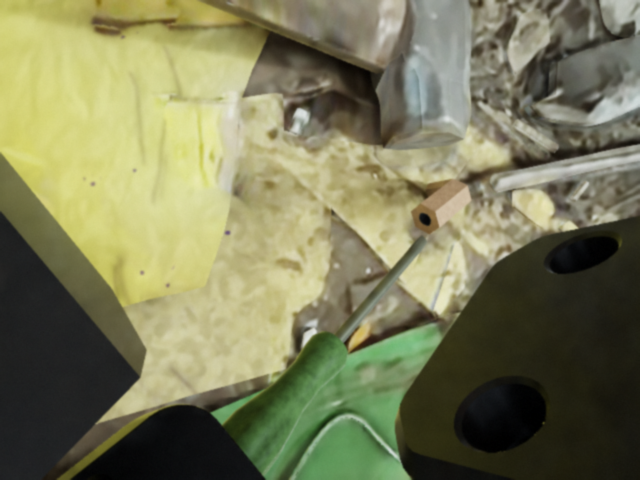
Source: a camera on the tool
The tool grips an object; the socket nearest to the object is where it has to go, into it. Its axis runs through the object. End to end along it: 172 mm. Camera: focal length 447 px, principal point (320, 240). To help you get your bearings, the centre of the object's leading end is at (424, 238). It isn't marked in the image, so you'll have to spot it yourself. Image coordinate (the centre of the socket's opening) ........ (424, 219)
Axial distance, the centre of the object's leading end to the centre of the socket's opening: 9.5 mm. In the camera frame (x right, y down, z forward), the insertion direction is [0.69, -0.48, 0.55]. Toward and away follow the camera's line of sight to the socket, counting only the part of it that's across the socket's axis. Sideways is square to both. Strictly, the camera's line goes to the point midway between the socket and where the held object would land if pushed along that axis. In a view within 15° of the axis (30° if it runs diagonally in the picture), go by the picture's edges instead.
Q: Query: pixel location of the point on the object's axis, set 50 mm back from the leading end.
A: (366, 306)
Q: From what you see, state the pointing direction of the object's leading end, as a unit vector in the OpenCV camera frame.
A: [0.60, -0.54, 0.59]
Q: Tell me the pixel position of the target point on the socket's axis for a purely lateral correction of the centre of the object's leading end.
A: (413, 228)
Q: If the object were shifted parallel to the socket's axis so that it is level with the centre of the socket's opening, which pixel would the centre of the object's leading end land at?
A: (435, 229)
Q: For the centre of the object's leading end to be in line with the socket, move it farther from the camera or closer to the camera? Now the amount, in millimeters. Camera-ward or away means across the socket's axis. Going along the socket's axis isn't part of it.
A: Farther, 1.0 mm
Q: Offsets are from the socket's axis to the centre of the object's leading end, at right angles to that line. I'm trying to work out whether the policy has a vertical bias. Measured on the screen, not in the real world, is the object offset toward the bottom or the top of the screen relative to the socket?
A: Bottom
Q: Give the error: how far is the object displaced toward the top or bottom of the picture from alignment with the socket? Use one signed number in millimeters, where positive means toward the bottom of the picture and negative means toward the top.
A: +6.9 mm
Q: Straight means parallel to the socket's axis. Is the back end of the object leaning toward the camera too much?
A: Yes
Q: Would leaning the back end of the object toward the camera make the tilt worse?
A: Yes
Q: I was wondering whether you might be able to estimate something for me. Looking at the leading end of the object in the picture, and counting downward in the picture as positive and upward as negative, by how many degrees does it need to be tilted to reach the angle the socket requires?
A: +6°
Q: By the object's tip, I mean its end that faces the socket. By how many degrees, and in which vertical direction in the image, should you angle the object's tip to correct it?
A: 6° down
